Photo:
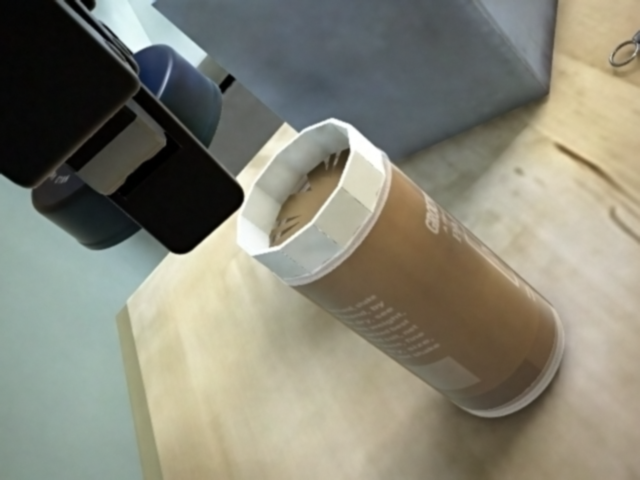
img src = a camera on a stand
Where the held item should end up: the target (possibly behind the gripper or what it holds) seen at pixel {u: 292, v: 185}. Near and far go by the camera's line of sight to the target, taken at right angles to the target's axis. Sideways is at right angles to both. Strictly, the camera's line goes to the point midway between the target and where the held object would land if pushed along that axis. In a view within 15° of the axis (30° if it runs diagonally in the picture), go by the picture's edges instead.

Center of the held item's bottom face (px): [148, 163]
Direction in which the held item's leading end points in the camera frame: [0.64, 0.54, 0.54]
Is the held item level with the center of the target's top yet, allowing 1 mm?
No
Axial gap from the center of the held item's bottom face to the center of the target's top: 36.4 mm
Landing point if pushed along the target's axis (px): [253, 241]
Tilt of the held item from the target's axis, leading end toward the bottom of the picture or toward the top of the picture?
Down
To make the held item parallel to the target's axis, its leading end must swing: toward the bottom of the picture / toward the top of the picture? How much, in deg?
Up, 2°
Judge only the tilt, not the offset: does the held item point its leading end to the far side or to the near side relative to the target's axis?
Far side
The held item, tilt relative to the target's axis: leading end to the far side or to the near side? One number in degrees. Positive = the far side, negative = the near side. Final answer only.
3
